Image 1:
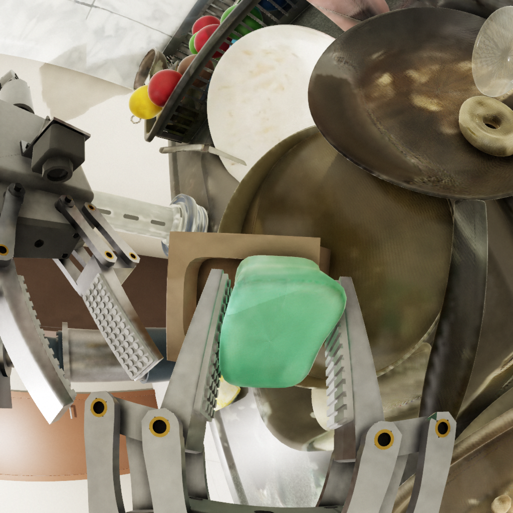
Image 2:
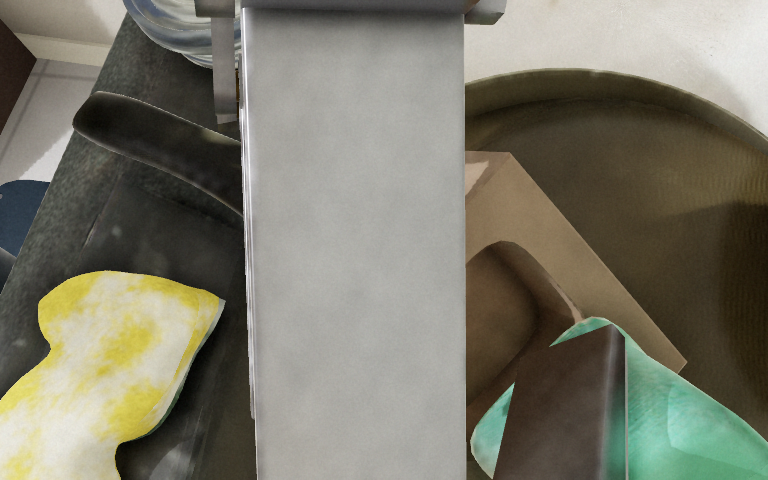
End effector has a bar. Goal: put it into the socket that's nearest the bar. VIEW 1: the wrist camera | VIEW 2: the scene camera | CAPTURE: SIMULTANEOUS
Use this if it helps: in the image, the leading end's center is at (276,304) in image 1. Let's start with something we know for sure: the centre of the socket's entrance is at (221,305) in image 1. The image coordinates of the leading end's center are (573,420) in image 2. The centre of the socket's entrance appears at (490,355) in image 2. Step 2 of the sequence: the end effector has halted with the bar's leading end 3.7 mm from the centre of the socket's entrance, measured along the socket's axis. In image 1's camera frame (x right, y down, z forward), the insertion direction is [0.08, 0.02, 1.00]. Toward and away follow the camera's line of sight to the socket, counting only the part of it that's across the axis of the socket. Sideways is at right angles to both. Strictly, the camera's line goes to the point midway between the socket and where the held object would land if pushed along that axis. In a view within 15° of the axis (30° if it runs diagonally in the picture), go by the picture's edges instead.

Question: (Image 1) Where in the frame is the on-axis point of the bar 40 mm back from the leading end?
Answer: (277,337)

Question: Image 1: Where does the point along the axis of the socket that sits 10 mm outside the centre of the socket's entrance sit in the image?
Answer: (217,308)

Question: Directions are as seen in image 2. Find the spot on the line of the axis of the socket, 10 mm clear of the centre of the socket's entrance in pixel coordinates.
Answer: (511,368)

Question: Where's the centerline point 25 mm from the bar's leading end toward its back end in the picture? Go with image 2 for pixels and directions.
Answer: (635,475)

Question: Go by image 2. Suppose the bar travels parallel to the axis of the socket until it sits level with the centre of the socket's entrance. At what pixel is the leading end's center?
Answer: (564,415)

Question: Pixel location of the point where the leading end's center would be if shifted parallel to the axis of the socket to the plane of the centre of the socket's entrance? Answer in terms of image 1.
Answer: (276,303)

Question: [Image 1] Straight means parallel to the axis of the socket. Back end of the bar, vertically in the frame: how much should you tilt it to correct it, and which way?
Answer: 7°, up

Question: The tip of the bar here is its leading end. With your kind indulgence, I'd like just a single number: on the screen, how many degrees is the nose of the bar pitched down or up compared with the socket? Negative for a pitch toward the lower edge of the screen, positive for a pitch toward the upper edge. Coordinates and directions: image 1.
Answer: +7°

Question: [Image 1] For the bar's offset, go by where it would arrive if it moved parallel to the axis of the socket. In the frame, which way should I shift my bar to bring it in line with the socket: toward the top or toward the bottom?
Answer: bottom

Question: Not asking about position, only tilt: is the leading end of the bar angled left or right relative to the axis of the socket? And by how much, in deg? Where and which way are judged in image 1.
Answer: Left, 1 degree
